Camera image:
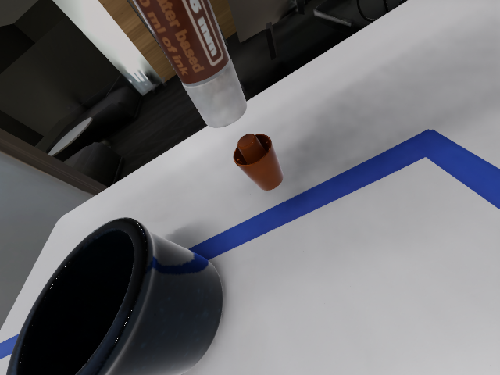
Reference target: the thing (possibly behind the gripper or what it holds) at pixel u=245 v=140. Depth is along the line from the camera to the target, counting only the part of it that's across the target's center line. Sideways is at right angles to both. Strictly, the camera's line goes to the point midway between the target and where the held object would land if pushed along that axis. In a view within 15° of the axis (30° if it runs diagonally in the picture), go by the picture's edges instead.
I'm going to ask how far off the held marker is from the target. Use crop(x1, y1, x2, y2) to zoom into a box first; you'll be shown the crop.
crop(110, 0, 290, 180)
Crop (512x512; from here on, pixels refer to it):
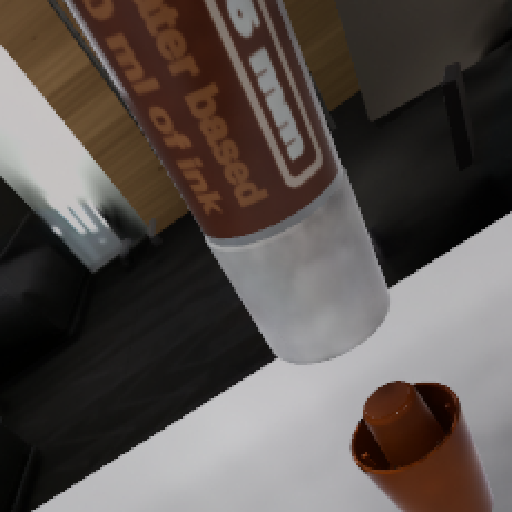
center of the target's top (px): (386, 399)
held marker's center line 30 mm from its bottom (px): (201, 50)
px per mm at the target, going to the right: 6.9
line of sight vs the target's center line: 56°
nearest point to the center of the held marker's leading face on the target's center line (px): (345, 333)
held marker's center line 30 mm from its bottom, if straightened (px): (168, 66)
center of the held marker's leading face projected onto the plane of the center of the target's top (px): (370, 384)
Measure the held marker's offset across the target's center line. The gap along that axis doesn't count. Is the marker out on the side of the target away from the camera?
Yes
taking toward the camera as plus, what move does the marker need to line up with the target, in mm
+5.6 mm
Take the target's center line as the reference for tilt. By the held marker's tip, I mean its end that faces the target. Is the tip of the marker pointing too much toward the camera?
No
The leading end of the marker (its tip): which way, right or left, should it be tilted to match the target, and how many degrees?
Right, 6°
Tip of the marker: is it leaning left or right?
Left.
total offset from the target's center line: 5.7 mm
